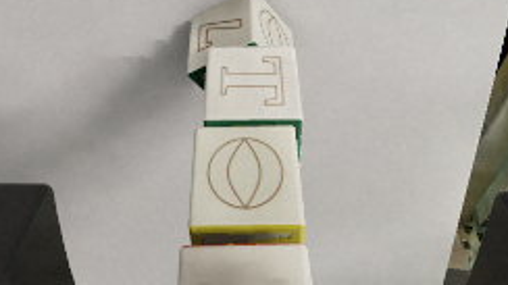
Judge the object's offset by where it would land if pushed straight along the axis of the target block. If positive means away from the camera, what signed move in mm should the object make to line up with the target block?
+7.4 mm

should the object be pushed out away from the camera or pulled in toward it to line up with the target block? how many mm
pushed out away from the camera, 7.4 mm

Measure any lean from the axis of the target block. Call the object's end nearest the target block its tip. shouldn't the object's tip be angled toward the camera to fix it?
no
